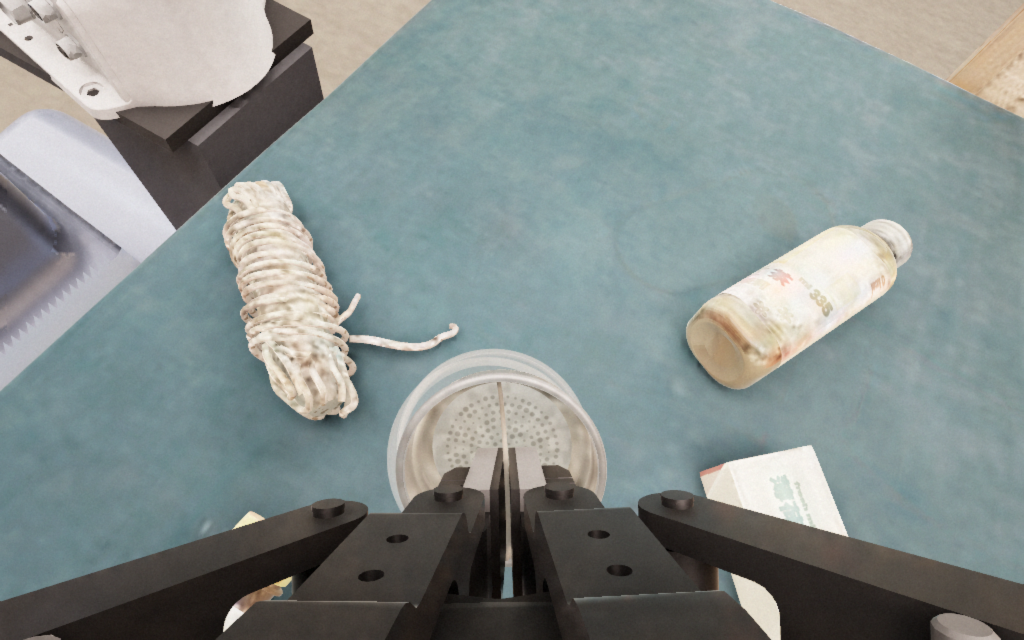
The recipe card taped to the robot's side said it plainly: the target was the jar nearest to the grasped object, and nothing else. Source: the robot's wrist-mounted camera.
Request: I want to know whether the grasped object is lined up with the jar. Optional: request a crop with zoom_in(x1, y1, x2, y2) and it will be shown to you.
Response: zoom_in(320, 220, 740, 640)
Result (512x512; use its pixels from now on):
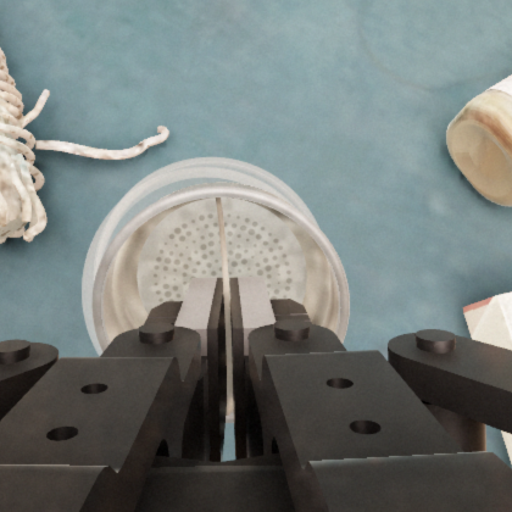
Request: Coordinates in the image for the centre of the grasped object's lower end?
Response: [222, 277]
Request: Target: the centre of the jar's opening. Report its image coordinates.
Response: [215, 264]
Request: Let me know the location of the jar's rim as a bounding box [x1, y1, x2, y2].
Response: [105, 164, 321, 378]
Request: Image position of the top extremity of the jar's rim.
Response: [216, 163]
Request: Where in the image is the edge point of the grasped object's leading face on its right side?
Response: [318, 284]
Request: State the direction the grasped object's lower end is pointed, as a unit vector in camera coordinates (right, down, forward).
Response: [0.00, -0.22, 0.98]
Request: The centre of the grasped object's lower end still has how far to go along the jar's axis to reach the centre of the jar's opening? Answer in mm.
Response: Unclear from nearly end-on: roughly 2 to 19 mm. A look from the side would help.
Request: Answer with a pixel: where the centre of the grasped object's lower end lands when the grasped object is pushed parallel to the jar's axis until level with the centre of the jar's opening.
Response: [215, 291]
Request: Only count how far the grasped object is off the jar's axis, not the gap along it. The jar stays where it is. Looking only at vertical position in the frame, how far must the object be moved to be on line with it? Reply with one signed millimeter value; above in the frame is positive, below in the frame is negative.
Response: +6 mm
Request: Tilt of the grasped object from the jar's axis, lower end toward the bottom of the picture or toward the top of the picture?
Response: Up
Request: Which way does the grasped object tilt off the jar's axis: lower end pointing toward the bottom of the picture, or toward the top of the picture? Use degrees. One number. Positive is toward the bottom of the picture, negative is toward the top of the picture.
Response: -38
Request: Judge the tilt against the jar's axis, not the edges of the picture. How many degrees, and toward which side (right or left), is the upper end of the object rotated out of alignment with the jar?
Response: 6° to the left
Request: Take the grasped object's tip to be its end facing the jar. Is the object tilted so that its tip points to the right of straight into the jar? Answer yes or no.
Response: yes
